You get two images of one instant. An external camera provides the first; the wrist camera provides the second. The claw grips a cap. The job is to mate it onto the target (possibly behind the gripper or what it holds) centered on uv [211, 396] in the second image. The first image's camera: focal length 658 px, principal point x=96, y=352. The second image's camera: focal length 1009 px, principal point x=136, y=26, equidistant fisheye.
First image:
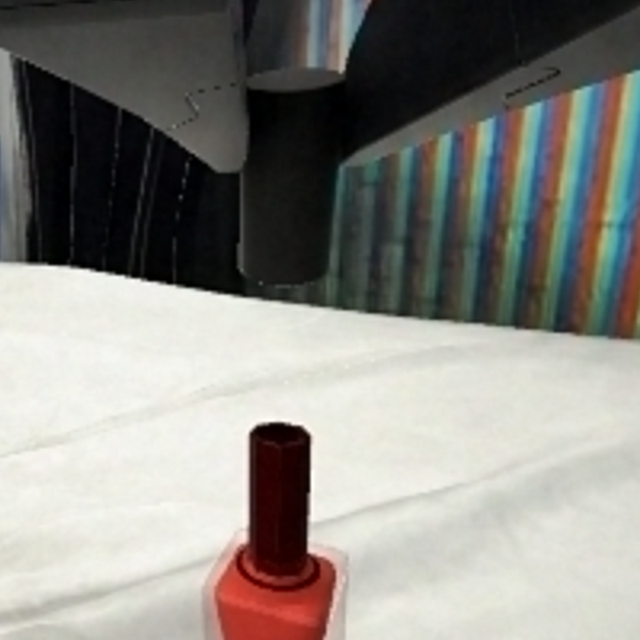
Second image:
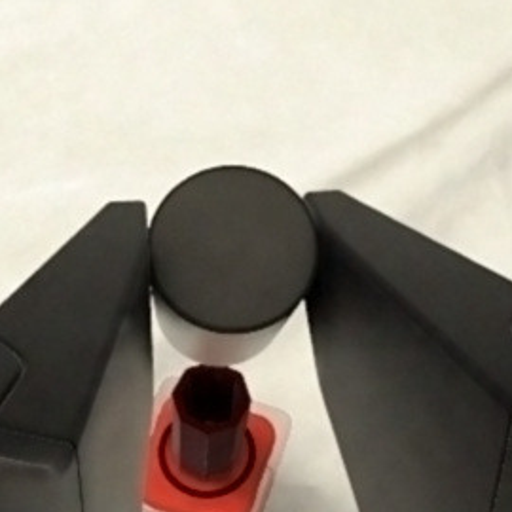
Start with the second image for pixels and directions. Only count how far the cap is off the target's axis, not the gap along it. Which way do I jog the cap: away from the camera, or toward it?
toward
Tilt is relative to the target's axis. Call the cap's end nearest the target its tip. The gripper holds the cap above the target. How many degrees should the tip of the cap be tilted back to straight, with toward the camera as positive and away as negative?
+16°
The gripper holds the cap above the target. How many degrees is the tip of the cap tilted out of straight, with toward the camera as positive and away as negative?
-16°
